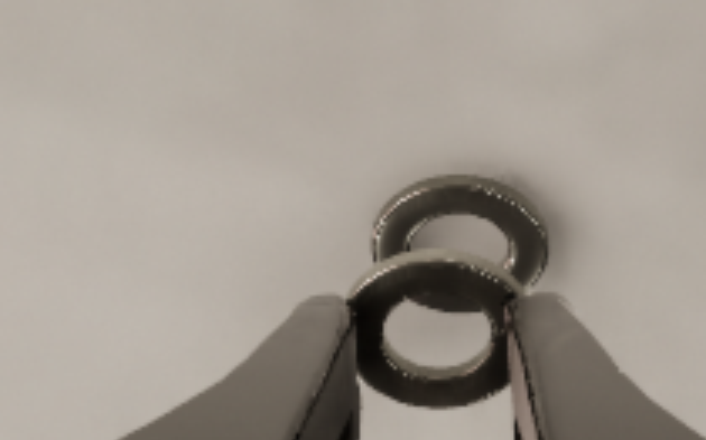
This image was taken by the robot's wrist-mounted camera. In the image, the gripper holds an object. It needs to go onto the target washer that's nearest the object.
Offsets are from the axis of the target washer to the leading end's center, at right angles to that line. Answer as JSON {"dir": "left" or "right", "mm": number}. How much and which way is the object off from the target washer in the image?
{"dir": "left", "mm": 2}
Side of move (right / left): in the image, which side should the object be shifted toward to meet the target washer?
Right
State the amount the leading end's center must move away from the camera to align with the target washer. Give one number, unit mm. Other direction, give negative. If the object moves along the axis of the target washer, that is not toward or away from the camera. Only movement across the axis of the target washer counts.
8
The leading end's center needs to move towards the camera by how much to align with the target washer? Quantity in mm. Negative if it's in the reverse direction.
-8
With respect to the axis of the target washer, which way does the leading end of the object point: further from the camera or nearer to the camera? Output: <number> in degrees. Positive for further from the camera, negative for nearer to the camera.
6
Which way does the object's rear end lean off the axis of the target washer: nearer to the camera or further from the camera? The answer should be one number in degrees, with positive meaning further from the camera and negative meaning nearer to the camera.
-6
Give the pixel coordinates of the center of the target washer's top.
(460, 252)
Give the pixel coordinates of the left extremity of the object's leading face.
(339, 321)
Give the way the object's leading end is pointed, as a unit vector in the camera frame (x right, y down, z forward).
[0.00, -0.60, 0.80]
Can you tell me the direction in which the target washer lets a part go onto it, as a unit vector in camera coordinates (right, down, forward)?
[0.02, -0.67, 0.74]
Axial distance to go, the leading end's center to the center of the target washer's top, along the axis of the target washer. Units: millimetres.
20 mm
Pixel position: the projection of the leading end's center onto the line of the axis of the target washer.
(455, 384)
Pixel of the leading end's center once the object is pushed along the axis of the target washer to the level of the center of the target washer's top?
(444, 194)
